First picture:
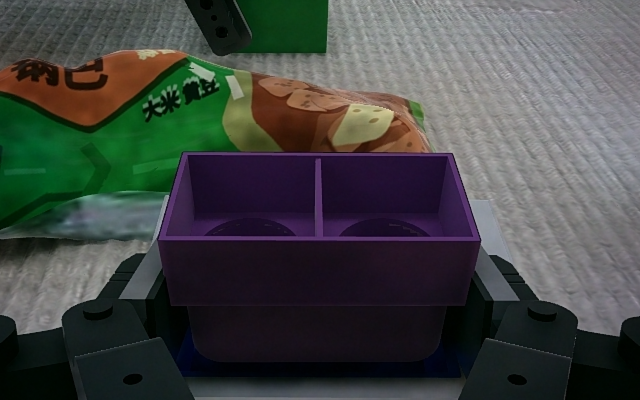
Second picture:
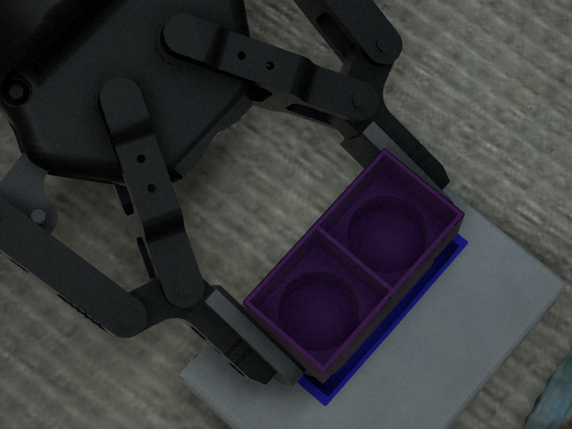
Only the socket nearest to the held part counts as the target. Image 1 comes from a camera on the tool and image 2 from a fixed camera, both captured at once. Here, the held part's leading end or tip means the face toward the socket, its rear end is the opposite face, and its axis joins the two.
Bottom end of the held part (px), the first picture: (316, 317)
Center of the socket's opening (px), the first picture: (310, 317)
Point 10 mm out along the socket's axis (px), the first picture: (311, 290)
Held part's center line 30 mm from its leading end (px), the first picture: (318, 225)
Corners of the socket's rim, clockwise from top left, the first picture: (191, 270), (427, 272), (448, 372), (170, 371)
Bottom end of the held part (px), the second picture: (351, 289)
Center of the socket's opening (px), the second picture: (355, 287)
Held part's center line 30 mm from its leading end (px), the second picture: (353, 265)
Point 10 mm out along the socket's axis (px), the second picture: (355, 280)
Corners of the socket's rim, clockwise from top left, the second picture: (381, 182), (460, 246), (328, 397), (249, 329)
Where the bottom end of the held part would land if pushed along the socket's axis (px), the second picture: (351, 290)
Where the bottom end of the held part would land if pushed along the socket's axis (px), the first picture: (316, 319)
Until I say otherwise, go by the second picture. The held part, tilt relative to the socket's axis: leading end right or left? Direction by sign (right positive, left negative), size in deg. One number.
-1
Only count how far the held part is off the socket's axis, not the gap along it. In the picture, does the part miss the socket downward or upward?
It misses downward in the picture.
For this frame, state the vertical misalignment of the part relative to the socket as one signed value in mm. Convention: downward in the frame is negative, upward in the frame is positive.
-0.9 mm
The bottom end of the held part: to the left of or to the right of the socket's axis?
Left
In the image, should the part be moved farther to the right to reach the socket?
Yes
